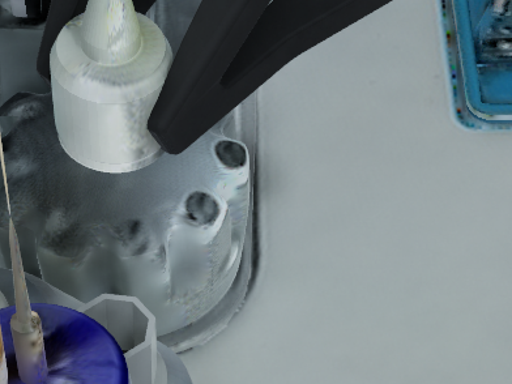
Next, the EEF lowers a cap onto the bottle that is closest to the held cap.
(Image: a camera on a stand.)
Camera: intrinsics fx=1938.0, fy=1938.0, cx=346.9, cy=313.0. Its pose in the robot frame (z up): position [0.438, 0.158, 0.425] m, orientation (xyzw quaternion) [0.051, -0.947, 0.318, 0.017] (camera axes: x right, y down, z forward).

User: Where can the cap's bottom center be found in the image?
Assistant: (116, 128)
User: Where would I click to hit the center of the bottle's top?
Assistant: (114, 326)
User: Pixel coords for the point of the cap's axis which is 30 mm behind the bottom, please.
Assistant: (112, 12)
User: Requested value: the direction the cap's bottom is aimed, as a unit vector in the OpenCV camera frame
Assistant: [-0.07, 0.61, 0.79]
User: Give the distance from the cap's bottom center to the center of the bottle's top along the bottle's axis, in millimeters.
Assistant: 59.1 mm
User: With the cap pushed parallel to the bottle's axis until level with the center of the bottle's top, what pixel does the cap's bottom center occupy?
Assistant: (124, 315)
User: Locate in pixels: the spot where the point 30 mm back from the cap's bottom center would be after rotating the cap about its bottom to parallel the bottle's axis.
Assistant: (110, 13)
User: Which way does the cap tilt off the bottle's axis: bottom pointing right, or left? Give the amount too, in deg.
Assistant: Left, 1 degree
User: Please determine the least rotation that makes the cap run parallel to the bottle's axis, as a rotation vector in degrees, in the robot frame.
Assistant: [-1, 0, 0]
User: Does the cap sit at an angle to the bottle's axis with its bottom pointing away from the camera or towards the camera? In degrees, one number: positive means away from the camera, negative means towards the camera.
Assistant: -1
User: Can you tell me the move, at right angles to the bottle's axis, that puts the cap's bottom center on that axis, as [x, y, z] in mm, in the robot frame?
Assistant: [1.7, 3.3, 0.0]
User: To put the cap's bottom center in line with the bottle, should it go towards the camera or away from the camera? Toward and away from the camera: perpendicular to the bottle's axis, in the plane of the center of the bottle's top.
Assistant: Towards
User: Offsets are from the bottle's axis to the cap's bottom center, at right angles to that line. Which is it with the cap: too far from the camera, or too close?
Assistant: Too far from the camera, 2.9 mm.
